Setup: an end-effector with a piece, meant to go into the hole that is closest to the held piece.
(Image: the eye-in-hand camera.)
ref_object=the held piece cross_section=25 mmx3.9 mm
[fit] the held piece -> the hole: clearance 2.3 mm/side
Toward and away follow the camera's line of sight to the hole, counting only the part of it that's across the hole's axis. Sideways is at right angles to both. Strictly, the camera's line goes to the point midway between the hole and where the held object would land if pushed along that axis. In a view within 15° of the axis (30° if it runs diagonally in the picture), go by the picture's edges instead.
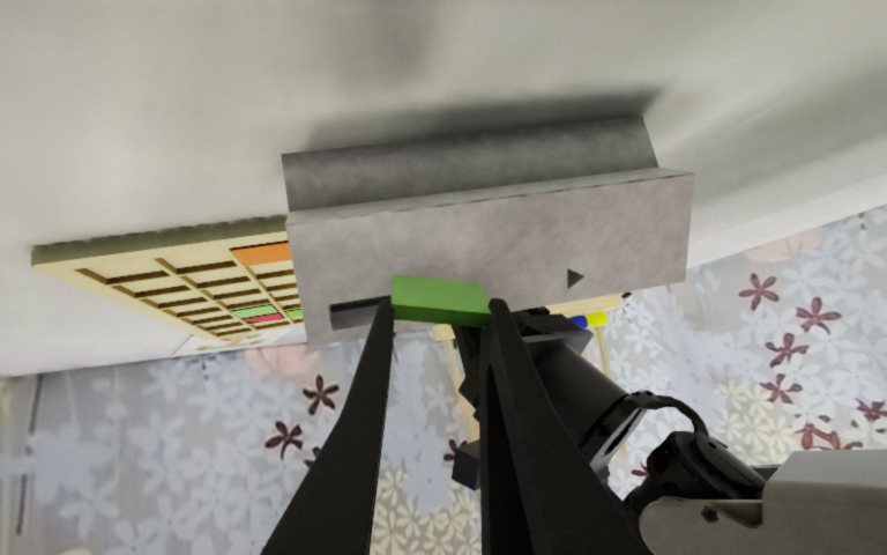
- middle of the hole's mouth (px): [378, 310]

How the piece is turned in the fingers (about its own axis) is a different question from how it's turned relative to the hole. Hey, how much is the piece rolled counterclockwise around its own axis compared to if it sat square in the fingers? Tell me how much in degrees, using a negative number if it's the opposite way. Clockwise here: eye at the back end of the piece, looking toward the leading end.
-2
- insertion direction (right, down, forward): [-0.23, -0.30, 0.92]
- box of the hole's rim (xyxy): [327, 289, 427, 330]

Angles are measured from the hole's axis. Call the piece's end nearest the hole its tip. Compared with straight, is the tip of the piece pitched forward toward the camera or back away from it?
The tip is pitched back away from the camera.
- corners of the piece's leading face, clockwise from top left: [392, 273], [480, 282], [478, 295], [391, 286]
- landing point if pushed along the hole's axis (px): [428, 273]

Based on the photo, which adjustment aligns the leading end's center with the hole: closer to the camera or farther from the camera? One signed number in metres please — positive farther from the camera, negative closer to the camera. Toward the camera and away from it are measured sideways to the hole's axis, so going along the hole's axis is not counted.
0.004

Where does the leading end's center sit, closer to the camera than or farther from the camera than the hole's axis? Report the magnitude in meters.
closer, 0.004 m
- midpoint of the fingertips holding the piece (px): [440, 309]

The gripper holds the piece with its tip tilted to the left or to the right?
The tip is tilted to the right.
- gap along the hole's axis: 0.011 m

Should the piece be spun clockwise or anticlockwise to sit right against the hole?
anticlockwise

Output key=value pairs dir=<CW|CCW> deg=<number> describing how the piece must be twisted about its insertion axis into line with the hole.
dir=CCW deg=12
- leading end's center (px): [436, 284]
